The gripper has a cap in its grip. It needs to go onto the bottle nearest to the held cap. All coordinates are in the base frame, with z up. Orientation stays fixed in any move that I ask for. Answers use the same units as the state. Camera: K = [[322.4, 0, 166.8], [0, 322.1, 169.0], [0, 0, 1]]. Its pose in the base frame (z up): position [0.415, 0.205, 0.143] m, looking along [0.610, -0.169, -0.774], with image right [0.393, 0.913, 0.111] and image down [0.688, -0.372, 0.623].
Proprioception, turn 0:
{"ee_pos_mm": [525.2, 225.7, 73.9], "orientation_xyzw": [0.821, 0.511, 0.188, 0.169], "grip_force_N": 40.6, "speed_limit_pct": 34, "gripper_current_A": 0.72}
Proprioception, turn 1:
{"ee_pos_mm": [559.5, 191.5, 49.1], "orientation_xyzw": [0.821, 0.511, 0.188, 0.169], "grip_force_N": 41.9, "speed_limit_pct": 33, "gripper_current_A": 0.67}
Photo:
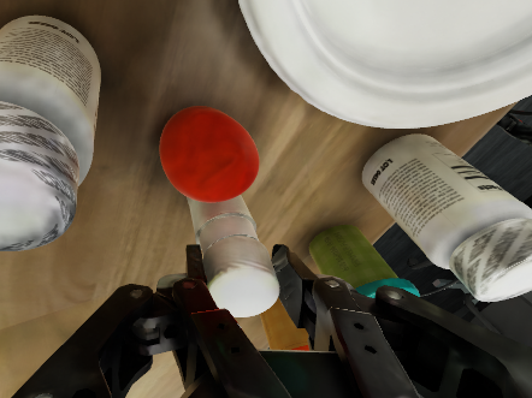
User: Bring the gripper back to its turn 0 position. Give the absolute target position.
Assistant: [525.2, 225.7, 73.9]
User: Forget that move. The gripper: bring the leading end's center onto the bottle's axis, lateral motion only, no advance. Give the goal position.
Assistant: [561.1, 191.2, 49.1]
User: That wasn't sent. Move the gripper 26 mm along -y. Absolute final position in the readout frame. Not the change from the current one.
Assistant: [559.5, 165.5, 49.1]
